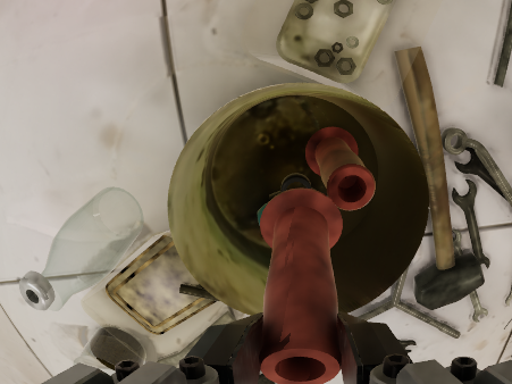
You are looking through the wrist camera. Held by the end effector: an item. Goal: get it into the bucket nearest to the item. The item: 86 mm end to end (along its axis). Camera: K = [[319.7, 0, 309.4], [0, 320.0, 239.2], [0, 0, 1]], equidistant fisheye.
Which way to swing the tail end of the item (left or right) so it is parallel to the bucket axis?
right
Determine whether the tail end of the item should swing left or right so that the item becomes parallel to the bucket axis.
right
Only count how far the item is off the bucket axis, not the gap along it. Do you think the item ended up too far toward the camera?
Yes
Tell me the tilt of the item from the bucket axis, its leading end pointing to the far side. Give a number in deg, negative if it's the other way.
-7
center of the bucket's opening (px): [300, 223]
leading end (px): [301, 223]
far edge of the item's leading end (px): [304, 254]
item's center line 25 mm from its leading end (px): [301, 253]
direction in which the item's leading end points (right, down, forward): [-0.02, -0.60, 0.80]
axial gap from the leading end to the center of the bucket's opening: 21 mm
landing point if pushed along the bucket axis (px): [299, 207]
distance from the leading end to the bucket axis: 11 mm
